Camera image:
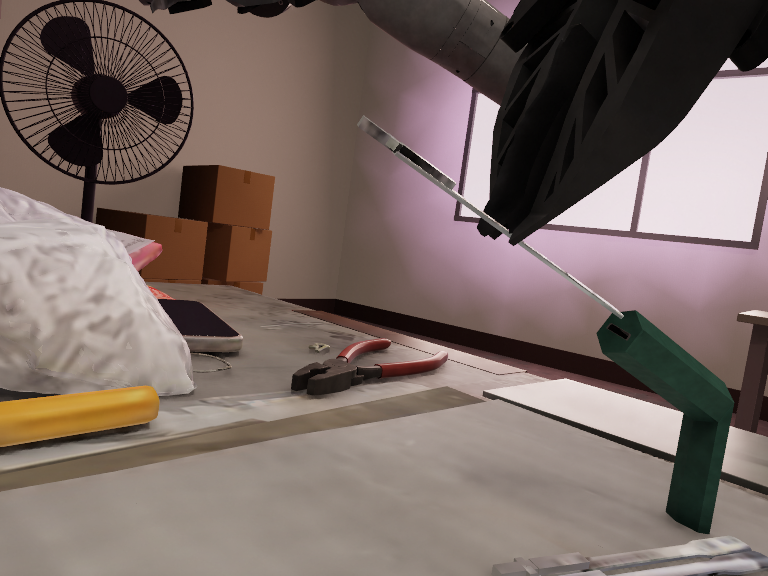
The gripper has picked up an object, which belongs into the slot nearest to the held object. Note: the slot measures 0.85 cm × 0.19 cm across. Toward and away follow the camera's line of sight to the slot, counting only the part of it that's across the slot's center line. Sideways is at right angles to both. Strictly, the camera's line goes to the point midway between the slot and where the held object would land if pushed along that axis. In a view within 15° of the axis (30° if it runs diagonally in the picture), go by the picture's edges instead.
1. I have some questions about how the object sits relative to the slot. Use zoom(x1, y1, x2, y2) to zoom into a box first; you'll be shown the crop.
zoom(560, 210, 690, 340)
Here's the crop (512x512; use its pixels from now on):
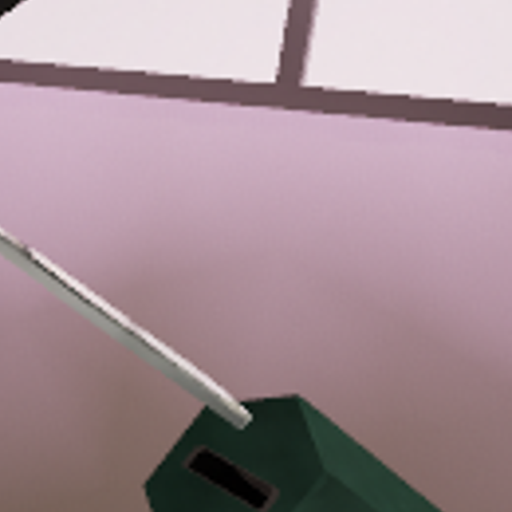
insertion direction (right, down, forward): [0.77, 0.50, 0.39]
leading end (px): (231,408)
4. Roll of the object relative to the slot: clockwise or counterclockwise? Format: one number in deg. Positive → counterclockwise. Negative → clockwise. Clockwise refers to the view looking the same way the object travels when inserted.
-10
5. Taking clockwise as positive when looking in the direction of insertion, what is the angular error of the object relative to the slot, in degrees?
10°
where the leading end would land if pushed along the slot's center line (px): (256,428)
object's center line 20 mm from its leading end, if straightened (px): (63,274)
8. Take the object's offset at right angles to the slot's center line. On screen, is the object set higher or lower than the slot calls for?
higher
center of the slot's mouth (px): (230,478)
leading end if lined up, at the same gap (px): (205,458)
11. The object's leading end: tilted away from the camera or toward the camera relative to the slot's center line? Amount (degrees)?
toward, 3°
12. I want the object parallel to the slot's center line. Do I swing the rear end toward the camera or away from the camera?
toward
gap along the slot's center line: 3.1 mm
